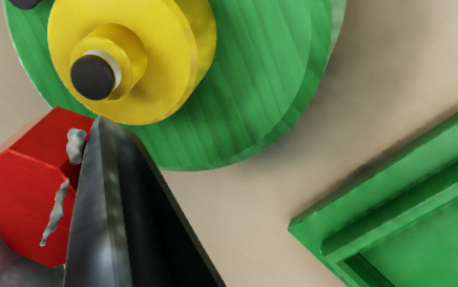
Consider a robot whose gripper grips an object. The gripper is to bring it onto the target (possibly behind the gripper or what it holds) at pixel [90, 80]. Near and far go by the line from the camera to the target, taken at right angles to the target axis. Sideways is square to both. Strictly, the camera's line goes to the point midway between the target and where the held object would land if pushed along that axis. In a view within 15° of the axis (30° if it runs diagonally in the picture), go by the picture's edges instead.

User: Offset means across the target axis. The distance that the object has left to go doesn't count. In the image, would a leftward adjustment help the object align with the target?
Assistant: Yes
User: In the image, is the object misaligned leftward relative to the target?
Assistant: No
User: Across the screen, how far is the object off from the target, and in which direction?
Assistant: 8.0 mm to the right
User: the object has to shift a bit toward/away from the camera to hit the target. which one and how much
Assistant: toward, 7.6 mm
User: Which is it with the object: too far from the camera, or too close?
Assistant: Too far from the camera, 7.6 mm.
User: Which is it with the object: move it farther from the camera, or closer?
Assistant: Move it closer to the camera, 7.6 mm.
